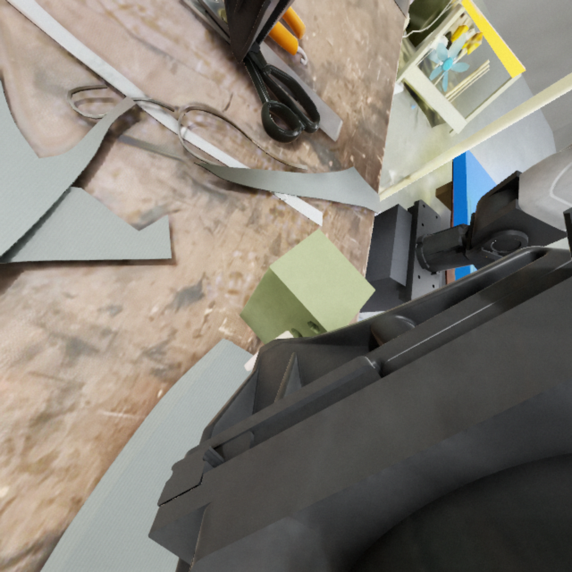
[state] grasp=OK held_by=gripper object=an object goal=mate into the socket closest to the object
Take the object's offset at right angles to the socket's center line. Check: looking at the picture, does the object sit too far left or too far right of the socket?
Too far left
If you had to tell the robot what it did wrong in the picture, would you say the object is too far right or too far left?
I'd say it's too far left.
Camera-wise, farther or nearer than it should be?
Farther
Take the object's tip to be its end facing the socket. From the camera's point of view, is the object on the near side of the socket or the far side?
The far side.
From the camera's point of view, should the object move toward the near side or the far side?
Toward the near side.
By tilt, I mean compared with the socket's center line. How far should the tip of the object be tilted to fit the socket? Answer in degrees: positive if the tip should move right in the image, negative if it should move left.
-12°
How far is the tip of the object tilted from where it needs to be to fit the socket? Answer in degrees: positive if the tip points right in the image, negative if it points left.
+12°
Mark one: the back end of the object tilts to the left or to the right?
left
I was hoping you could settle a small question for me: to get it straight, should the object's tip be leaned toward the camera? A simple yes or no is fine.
No
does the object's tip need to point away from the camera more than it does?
yes
